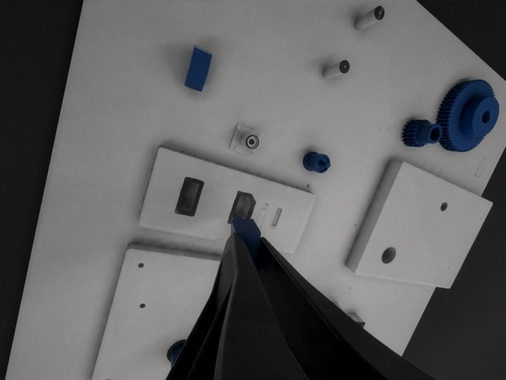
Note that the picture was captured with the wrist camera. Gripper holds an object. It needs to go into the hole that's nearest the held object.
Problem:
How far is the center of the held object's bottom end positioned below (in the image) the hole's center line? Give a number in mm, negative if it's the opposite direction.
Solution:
+3
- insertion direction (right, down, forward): [-0.32, -0.24, 0.92]
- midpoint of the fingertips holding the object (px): [244, 238]
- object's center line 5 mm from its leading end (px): [239, 232]
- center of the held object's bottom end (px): [238, 229]
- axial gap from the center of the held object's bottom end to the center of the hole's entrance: 23 mm
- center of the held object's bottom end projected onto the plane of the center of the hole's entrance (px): [229, 215]
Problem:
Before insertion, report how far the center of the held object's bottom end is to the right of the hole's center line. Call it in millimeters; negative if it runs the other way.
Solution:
-10
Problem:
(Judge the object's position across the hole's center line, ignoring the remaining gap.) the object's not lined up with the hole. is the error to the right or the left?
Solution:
to the left
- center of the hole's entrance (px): [242, 209]
